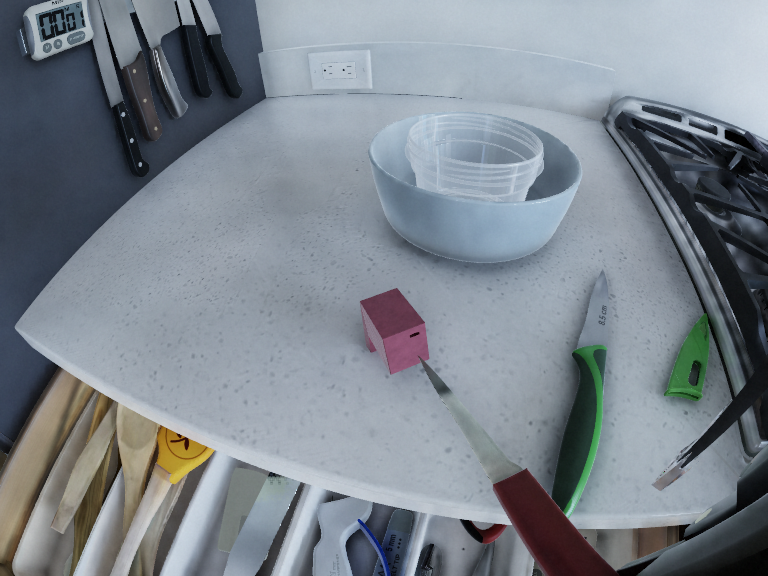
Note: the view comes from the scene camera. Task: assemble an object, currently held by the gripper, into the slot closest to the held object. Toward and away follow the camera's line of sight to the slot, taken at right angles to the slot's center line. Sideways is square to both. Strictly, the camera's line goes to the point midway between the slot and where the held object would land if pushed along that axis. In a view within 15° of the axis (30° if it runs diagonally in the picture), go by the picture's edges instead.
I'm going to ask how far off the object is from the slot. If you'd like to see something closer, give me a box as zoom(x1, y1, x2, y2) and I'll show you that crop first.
zoom(370, 310, 470, 410)
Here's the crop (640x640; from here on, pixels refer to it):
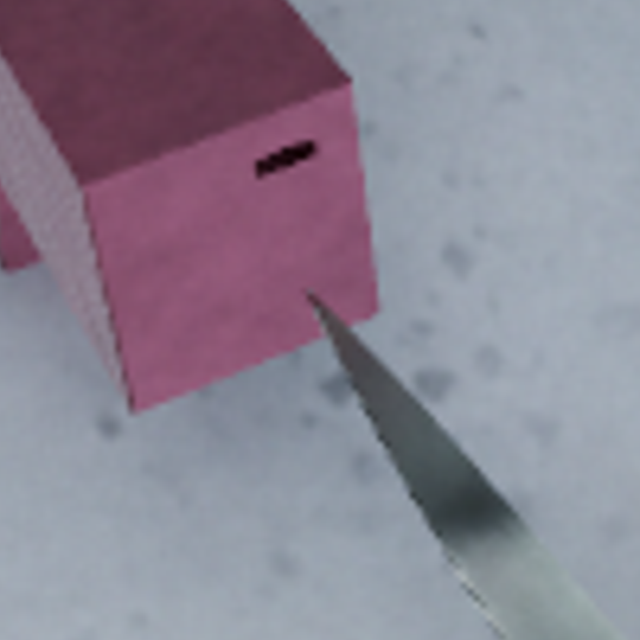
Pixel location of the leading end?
(304, 287)
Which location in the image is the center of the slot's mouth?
(285, 157)
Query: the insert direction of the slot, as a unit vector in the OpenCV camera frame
[-0.35, -0.47, 0.81]
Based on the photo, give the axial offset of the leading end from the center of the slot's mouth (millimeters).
7.1
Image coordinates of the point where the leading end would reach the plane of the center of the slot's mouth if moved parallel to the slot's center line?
(266, 232)
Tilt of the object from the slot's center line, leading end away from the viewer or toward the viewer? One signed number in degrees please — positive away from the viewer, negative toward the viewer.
5
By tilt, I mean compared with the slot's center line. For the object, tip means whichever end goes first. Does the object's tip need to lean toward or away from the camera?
It needs to lean toward the camera.
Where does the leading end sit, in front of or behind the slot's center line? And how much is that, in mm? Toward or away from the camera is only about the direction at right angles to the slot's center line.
5.5 mm behind
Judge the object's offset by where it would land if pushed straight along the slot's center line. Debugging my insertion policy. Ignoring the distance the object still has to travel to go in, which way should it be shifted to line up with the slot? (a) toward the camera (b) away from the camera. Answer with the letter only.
a
